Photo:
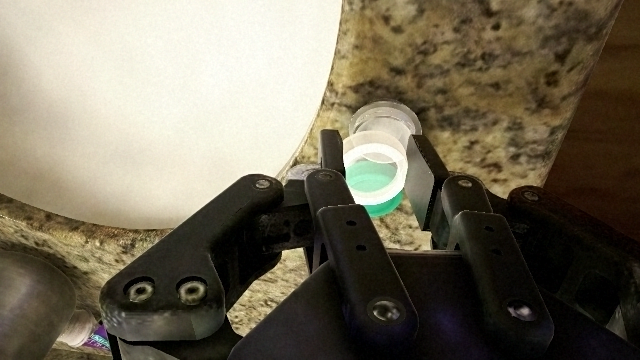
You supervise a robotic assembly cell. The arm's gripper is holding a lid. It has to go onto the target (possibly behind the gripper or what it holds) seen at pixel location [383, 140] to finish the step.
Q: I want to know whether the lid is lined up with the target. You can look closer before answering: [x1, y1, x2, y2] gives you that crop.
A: [290, 80, 440, 230]
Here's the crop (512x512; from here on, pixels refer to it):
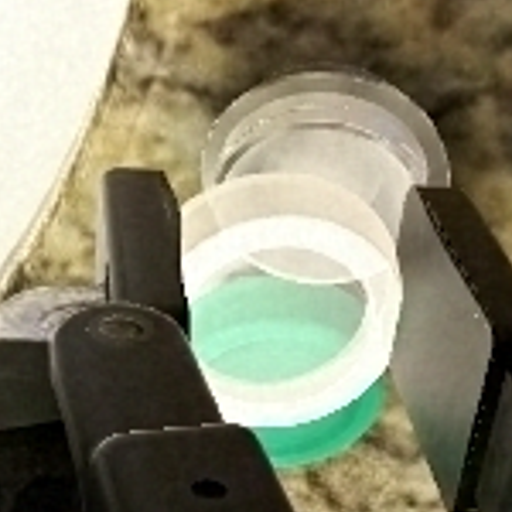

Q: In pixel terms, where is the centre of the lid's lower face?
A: [267, 287]

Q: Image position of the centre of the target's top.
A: [318, 207]

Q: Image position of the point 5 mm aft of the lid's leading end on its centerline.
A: [272, 310]

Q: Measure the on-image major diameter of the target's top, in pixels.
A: 215

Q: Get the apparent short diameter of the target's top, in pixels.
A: 163

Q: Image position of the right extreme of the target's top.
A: [427, 217]

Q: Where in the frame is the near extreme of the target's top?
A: [329, 121]

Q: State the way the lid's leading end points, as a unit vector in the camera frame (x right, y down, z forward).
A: [-0.03, -0.57, 0.82]

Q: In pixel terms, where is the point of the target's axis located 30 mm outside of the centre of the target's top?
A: [303, 379]

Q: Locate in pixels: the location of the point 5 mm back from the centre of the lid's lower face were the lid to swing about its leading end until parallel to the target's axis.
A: [264, 316]

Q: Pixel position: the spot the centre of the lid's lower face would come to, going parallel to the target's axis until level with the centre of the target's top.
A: [276, 211]

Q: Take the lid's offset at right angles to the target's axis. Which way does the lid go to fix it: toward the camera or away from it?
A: Toward the camera, 1 mm.

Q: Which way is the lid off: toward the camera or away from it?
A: Away from the camera, 1 mm.

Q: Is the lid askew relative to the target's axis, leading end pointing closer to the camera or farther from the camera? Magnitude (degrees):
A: 11° farther

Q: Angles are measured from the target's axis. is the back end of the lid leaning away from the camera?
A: no
